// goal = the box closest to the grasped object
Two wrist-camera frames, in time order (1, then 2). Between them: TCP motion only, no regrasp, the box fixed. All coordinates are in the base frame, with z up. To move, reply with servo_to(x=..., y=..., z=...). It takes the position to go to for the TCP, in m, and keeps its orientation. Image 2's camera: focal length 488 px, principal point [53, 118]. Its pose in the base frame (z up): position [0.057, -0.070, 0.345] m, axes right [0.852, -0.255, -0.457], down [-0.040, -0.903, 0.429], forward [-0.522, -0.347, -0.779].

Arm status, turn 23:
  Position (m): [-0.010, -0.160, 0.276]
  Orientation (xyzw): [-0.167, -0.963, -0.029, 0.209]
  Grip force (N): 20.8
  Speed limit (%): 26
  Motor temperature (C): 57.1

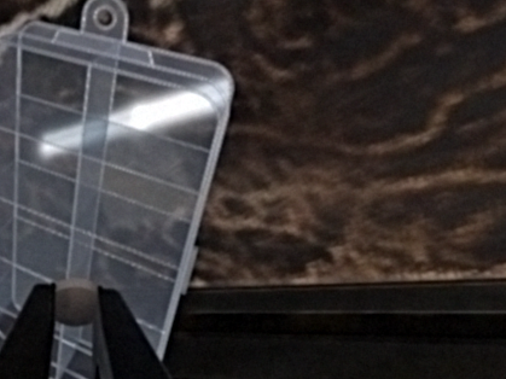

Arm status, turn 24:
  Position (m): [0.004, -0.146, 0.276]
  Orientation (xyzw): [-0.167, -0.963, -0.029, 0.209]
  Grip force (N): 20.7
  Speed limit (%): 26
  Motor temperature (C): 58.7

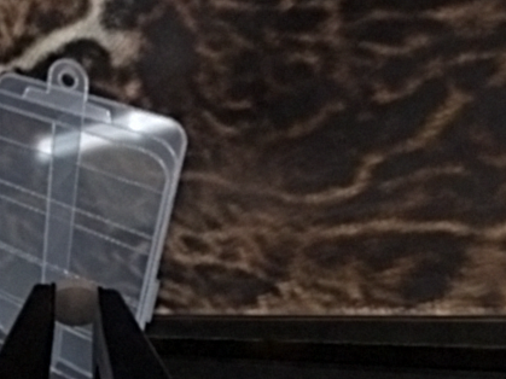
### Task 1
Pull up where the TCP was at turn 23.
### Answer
[-0.010, -0.160, 0.276]
